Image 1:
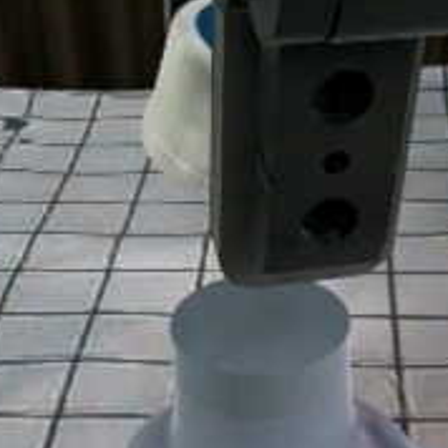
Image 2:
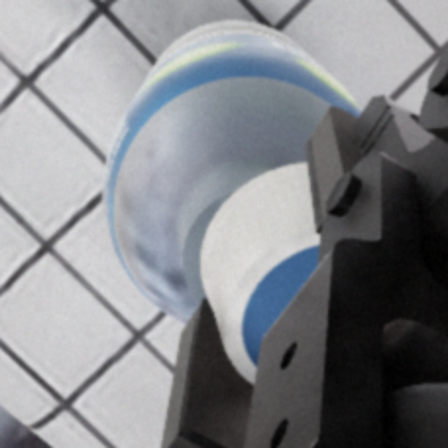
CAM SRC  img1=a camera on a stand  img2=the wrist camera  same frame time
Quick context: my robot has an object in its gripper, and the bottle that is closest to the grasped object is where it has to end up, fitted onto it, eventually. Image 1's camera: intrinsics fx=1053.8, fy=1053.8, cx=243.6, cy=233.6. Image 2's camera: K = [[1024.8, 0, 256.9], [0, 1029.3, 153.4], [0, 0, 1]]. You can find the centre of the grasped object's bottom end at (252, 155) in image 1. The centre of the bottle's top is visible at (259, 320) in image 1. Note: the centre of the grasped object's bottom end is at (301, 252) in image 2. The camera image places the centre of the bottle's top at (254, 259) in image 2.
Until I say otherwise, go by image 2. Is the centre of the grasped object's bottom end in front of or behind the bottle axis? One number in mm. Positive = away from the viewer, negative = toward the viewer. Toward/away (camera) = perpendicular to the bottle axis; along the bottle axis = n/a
-5.6
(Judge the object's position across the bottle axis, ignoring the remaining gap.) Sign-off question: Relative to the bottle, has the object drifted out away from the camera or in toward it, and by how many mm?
In toward the camera, 5.6 mm
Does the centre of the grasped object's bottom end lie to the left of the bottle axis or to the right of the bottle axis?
Right
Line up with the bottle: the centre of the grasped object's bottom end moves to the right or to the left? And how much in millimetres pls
Left, 7.6 mm
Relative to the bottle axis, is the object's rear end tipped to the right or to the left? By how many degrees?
Right, 5.5°
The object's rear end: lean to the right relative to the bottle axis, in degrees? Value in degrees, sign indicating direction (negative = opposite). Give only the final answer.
5.5
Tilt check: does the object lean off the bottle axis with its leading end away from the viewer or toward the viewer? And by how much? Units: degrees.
Toward, 18.3°
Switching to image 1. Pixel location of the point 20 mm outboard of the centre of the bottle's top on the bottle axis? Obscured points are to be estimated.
(254, 192)
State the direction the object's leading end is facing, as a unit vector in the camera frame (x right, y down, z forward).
[-0.27, 0.78, 0.56]
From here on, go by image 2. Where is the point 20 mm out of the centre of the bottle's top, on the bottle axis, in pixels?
(259, 295)
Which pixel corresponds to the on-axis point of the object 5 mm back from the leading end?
(308, 270)
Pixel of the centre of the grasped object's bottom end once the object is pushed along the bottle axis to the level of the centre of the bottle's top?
(290, 220)
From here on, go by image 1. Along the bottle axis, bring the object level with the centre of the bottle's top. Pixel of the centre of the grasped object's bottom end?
(257, 284)
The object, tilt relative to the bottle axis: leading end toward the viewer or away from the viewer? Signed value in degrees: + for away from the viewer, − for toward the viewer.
6.4
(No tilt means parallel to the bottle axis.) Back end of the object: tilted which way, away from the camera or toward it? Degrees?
Toward the camera, 6.4°
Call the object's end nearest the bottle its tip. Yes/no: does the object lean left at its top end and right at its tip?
no
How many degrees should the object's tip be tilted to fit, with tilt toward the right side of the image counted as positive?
18.0°
